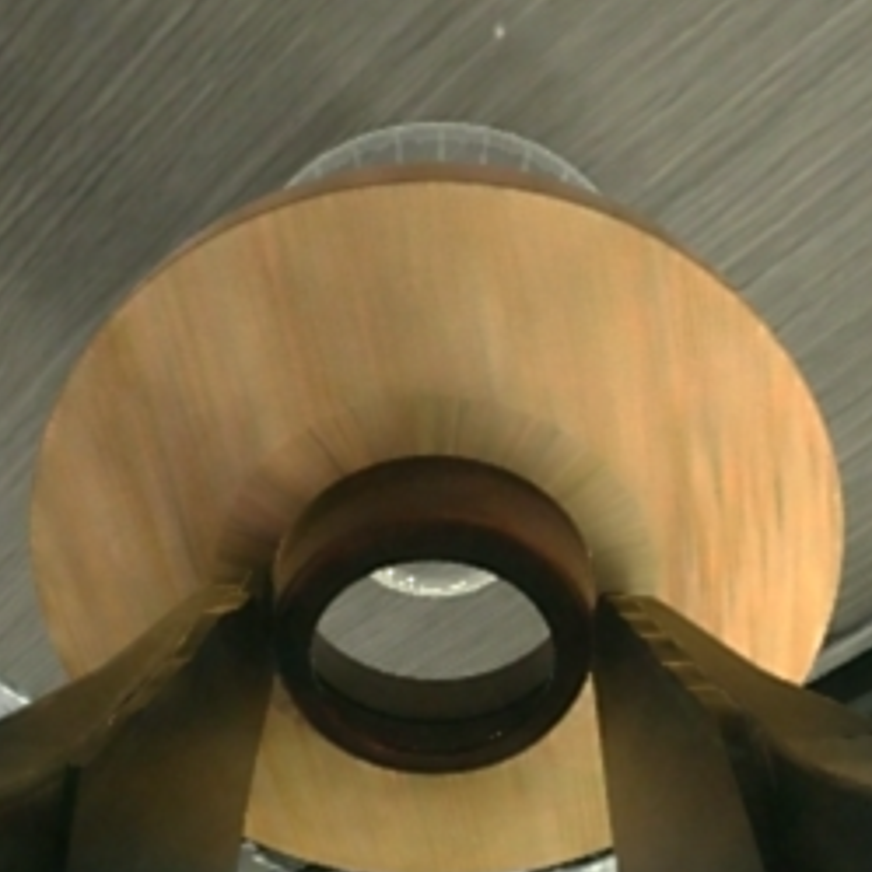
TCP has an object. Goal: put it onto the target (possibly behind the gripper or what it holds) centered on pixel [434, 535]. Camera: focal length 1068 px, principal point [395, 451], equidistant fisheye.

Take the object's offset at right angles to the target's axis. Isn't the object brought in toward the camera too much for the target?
Yes

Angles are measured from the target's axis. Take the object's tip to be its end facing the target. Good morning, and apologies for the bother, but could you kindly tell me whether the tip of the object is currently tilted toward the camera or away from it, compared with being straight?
Away

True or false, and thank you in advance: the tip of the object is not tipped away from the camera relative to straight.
False

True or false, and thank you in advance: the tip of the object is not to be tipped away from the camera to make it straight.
True
